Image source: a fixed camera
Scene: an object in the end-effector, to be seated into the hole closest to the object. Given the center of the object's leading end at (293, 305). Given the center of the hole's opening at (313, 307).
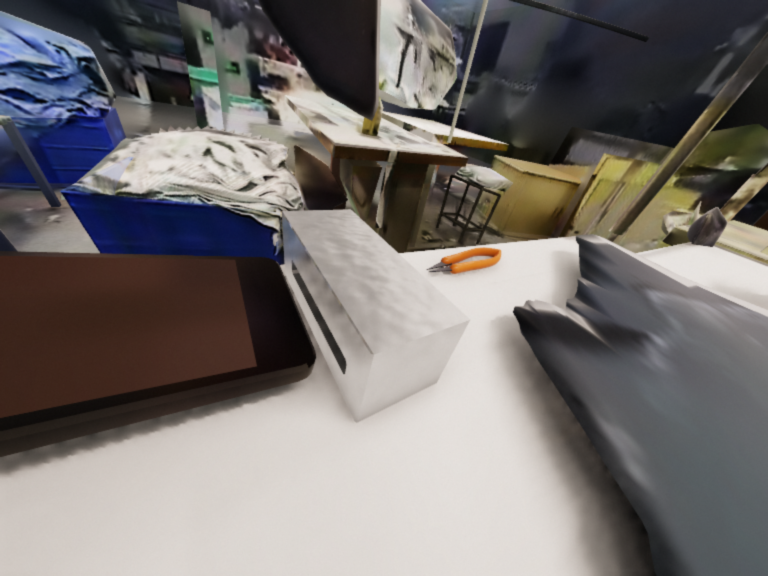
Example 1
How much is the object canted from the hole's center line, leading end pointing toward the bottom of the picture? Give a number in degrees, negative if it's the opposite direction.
7.4
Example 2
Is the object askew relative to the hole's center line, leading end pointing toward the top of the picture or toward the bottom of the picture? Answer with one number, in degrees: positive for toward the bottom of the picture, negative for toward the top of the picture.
7.4
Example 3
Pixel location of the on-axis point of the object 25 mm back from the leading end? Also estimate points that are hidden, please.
(235, 310)
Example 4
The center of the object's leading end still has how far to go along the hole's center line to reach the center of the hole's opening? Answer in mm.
9.8 mm
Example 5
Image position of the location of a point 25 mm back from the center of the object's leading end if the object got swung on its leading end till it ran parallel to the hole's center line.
(236, 318)
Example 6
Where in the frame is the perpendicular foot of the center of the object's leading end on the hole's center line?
(294, 311)
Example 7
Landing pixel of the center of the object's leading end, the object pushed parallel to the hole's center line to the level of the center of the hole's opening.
(313, 301)
